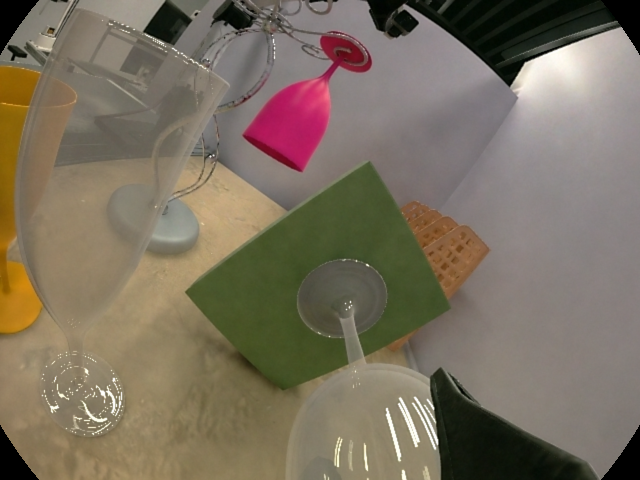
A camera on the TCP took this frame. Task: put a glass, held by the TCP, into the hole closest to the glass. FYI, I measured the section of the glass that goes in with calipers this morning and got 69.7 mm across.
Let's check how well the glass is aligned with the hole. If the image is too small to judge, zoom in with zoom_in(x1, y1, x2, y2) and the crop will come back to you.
zoom_in(80, 90, 470, 480)
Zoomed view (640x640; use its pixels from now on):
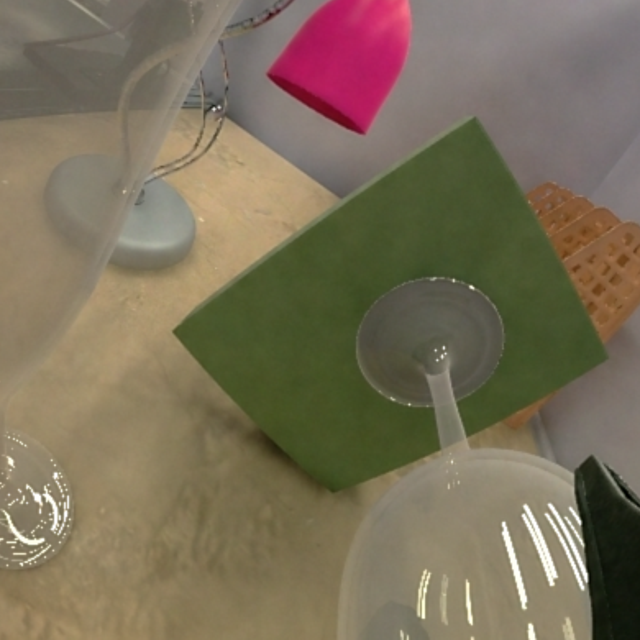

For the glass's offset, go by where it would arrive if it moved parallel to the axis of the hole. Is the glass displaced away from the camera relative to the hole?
No

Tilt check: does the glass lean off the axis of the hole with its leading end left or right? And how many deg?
5 deg left

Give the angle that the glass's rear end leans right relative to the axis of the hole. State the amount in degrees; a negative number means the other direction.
+5

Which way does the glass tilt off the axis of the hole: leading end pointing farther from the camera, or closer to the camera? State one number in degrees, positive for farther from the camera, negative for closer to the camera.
+1

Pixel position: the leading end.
(430, 346)

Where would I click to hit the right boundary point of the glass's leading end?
(503, 335)

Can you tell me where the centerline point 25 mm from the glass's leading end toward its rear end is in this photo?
(438, 376)

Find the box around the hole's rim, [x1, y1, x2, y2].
[359, 278, 505, 402]

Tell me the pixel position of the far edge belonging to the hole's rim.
(437, 402)

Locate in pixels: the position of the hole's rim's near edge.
(426, 278)

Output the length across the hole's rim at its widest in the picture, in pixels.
146

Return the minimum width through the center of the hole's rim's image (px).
123

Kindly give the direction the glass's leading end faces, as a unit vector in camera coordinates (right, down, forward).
[-0.04, -0.29, 0.96]

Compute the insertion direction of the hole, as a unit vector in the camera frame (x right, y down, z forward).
[0.04, -0.31, 0.95]

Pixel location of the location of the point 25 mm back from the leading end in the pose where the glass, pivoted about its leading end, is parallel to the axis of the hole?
(433, 377)

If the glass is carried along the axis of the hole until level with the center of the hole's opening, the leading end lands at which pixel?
(430, 339)

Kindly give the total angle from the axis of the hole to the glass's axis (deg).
5
